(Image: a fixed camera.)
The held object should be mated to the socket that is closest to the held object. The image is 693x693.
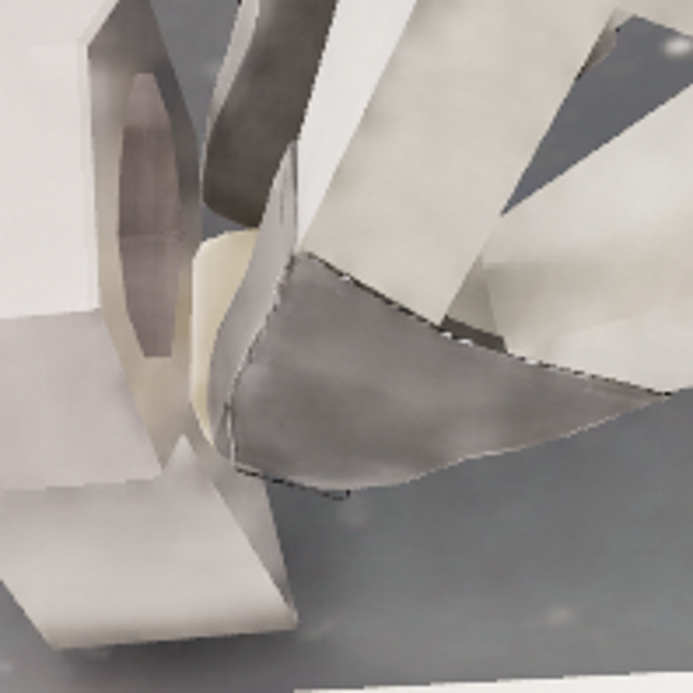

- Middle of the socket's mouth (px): (150, 219)
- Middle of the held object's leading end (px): (198, 345)
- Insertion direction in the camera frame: [-0.99, 0.09, 0.08]
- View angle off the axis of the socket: 77 degrees
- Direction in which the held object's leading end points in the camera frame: [-0.99, 0.13, 0.03]
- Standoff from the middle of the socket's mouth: 1.6 mm
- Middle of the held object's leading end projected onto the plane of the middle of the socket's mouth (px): (174, 347)
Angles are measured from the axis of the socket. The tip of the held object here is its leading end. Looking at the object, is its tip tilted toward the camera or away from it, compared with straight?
toward
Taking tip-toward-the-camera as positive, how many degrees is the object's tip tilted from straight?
3 degrees
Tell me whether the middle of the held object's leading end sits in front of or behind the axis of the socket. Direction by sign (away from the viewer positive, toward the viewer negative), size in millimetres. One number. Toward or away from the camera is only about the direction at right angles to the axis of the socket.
3.1
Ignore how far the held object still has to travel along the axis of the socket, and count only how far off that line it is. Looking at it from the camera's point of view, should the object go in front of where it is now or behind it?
front
